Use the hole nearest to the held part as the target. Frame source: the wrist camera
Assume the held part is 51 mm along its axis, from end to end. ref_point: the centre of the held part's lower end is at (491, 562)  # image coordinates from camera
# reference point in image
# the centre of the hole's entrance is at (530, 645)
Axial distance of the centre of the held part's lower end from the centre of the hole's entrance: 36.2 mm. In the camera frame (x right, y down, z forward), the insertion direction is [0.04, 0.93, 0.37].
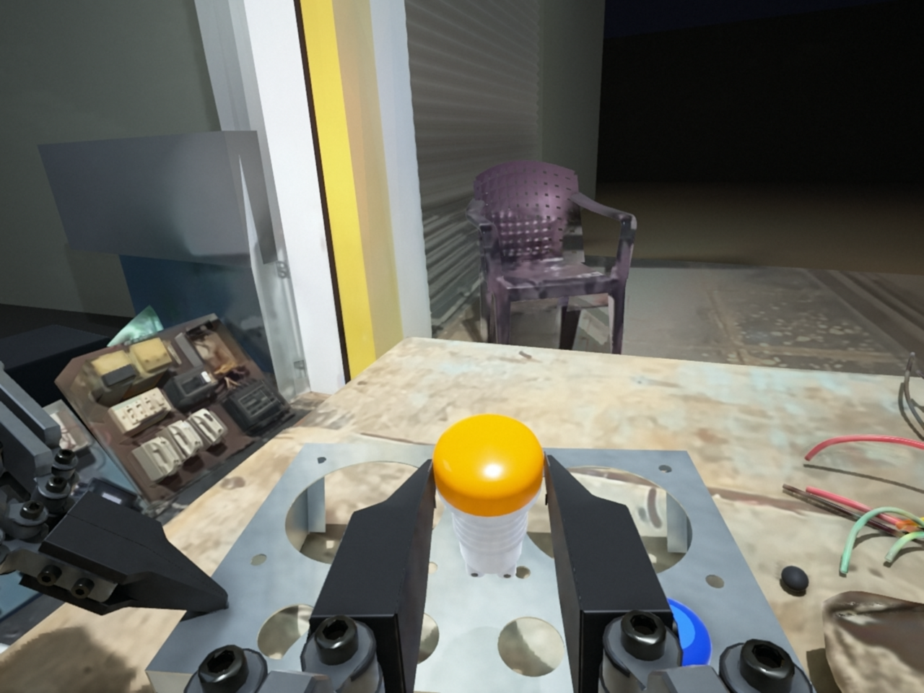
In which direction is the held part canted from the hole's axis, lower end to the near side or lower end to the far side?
far side
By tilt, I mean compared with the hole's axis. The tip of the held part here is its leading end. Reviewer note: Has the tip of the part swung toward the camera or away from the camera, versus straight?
The tip has swung 14° away from the camera.
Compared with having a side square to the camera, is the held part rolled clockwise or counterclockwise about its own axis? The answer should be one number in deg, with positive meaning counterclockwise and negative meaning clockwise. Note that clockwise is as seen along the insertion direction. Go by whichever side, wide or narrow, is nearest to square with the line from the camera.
-3
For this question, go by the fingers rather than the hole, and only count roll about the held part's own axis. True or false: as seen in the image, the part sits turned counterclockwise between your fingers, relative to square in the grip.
False
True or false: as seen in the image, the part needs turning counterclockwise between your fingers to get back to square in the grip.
True
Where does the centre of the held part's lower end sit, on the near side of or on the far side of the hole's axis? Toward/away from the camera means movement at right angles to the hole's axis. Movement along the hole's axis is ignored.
near side
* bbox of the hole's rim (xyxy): [497, 616, 564, 676]
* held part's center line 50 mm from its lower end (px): (487, 444)
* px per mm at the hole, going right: 3.1
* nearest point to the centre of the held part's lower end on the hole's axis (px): (531, 558)
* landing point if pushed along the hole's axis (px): (493, 649)
